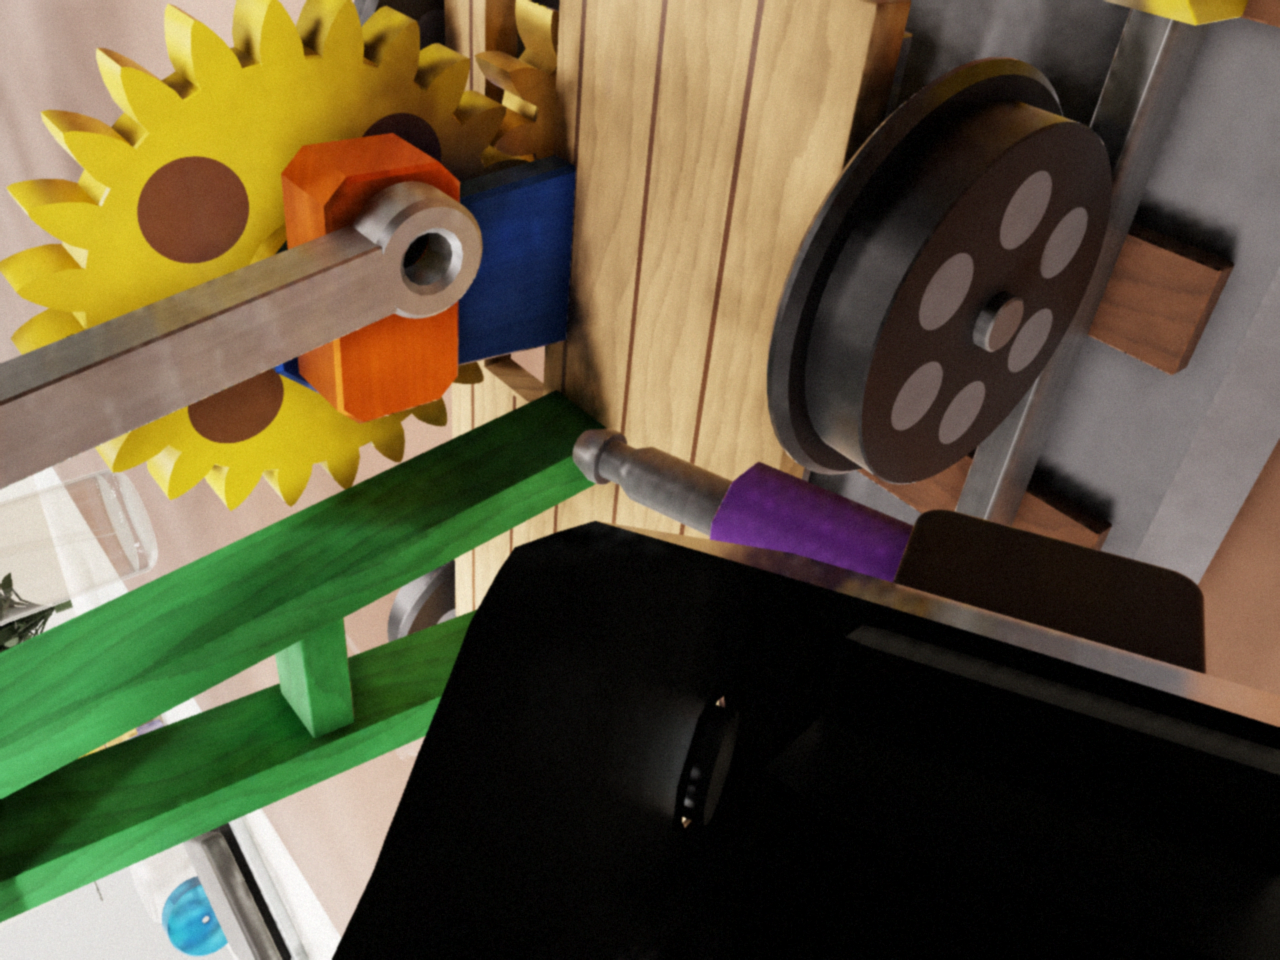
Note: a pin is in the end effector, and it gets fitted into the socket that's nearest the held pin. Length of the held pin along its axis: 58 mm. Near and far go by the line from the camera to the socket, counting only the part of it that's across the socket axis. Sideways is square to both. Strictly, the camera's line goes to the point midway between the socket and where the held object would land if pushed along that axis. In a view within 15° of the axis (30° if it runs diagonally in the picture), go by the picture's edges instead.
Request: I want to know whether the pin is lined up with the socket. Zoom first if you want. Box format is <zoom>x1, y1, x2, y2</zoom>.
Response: <zoom>370, 90, 1000, 720</zoom>
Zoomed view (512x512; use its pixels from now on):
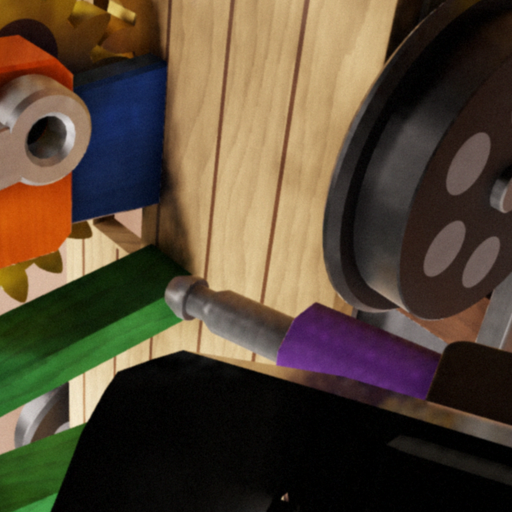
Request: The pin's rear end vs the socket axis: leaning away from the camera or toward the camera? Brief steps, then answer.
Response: If it were straight, the pin would be seen about 52° from end-on
It's seen about 58° from end-on
Its rear end leans 58 - 52 = 6° away from the camera, so its leading end points toward the camera
Final answer: away
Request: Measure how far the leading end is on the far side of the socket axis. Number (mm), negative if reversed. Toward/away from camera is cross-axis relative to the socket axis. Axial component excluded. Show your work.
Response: Leading end at (173, 290), socket at (50, 140)
Gap along the axis ≈ 28.2 mm
Pushed straight in, it lands at (58, 200)
Its miss has a component of 42.3 px away from the camera
Scale that way ≈ 5.28 px/mm
Offset = 42.3 / 5.28 = 8.0 mm
Final answer: 8.0
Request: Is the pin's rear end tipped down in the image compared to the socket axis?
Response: no
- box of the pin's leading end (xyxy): [161, 271, 186, 308]
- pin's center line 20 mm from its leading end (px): (301, 347)
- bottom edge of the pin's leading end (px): (164, 307)
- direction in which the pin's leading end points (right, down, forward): [-0.80, -0.36, 0.47]
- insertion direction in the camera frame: [-0.65, -0.50, 0.57]
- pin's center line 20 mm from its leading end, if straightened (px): (277, 370)
